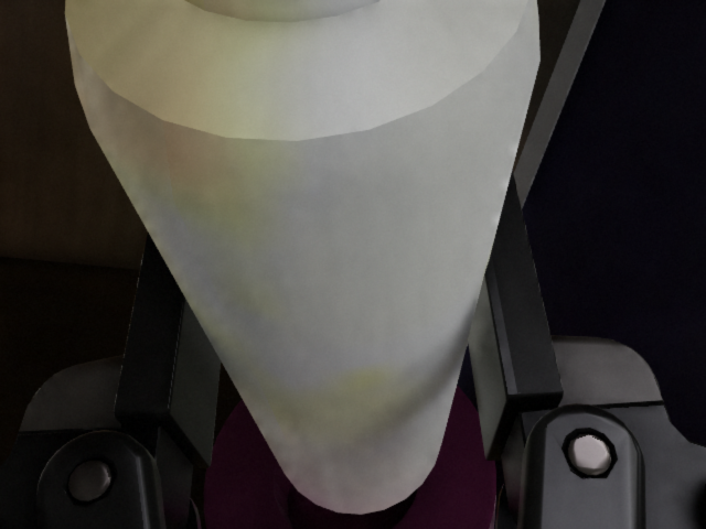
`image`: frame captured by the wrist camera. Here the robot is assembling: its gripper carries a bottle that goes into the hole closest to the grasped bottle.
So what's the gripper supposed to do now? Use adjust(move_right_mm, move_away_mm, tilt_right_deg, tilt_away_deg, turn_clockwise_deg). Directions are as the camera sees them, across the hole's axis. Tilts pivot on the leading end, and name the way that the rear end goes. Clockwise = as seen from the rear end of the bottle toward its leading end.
adjust(-6.9, 4.6, -3, 10, 0)

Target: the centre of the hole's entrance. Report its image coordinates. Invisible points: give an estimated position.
[346, 470]

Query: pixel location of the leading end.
[358, 427]

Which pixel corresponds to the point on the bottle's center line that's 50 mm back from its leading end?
[350, 349]

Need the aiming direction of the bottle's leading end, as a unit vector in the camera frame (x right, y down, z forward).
[0.04, 0.50, 0.87]

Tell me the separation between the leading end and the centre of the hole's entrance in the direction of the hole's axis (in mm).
32 mm

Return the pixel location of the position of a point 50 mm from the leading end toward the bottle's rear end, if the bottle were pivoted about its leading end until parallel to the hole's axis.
[322, 315]

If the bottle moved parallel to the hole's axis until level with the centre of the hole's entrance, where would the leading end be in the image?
[374, 476]

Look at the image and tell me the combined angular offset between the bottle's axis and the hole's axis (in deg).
10.6°
